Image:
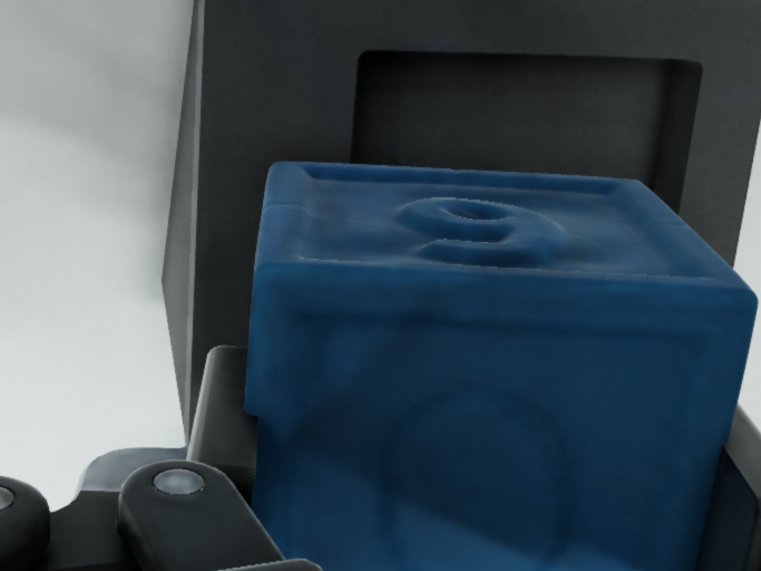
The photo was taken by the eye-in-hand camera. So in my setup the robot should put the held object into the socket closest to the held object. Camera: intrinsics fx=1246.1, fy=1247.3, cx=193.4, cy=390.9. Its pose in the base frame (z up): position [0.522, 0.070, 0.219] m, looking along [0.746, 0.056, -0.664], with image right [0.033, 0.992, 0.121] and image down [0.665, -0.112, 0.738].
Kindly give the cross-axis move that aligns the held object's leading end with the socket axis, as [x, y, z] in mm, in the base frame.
[-11.0, 17.8, -5.1]
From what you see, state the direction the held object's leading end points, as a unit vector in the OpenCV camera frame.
[0.08, -0.39, 0.92]
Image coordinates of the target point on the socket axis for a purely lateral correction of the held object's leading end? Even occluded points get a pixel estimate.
[547, 252]
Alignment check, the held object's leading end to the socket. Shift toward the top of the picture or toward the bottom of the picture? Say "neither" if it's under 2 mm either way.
Up
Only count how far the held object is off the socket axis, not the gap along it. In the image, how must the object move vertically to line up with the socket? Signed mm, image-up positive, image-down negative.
+13.6 mm
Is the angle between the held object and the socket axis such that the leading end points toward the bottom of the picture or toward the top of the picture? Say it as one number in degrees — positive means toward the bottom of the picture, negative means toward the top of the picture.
-3
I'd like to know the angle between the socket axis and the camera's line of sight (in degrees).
21°
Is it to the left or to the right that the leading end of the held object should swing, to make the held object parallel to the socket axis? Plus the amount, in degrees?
Left, 7°
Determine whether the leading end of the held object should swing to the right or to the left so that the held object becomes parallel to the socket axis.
Left
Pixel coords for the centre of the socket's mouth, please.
[511, 226]
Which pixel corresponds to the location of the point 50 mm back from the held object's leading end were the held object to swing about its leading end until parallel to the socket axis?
[529, 463]
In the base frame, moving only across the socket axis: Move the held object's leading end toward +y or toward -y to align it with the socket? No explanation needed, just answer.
+y
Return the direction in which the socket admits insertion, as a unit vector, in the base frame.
[0.48, 0.04, -0.88]
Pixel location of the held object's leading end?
[433, 339]
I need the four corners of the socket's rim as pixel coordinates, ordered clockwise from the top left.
[358, 48], [704, 59], [650, 386], [332, 380]
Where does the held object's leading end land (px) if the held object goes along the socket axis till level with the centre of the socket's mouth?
[408, 306]
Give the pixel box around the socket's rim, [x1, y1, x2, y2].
[332, 48, 704, 386]
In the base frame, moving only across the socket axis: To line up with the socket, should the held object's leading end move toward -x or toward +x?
-x
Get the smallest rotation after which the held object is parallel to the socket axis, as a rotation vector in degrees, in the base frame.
[-7, -3, -4]
